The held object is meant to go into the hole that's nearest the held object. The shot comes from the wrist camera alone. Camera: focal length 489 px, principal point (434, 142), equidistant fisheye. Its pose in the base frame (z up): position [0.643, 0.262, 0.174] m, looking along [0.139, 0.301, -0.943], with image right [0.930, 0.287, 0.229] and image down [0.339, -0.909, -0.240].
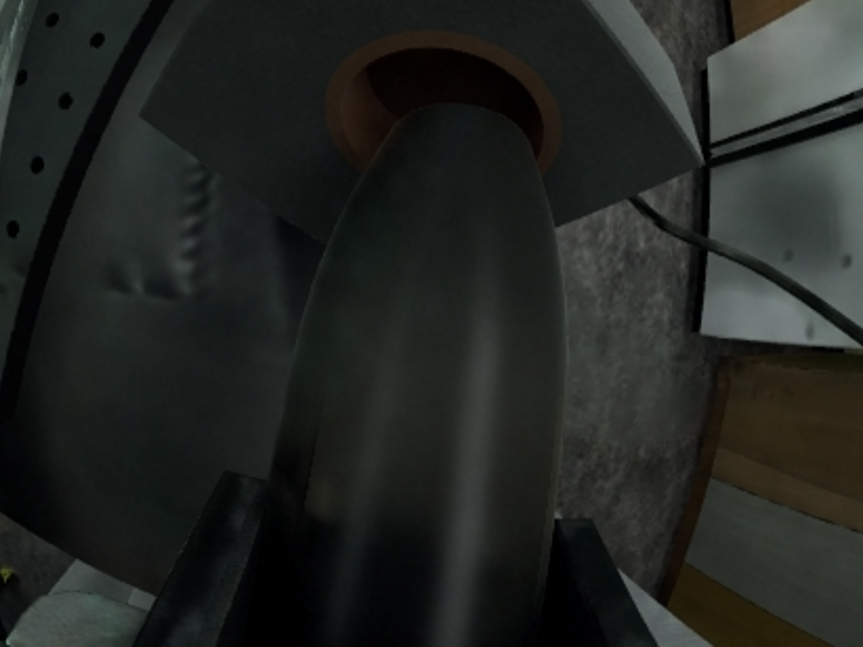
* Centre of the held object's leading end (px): (460, 142)
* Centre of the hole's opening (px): (440, 133)
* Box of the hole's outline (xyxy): [340, 47, 543, 197]
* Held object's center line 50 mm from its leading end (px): (418, 437)
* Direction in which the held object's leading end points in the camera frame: [0.14, -0.81, 0.56]
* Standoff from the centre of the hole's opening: 1.7 mm
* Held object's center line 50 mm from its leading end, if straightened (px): (409, 430)
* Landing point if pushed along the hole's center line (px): (462, 135)
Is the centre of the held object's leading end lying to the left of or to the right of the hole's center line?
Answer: Right
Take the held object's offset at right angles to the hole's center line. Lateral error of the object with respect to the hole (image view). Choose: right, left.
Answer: Right
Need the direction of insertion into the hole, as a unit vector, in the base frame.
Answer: [0.00, 0.90, -0.44]
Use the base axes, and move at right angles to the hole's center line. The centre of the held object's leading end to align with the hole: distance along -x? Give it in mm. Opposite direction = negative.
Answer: 3.8
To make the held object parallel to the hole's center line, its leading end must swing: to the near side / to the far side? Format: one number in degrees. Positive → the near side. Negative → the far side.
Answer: -9
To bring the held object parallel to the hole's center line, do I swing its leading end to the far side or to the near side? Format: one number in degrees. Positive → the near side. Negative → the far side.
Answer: -9
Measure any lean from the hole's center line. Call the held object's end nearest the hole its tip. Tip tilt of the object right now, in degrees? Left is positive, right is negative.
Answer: +2°
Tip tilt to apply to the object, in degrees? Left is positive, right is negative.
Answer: -2°
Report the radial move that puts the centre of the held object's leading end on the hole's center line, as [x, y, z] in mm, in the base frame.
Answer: [-3.8, -0.6, -1.2]
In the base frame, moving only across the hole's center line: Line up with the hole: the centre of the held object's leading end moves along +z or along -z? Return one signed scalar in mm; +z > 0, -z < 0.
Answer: -1.2
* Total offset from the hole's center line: 4.0 mm
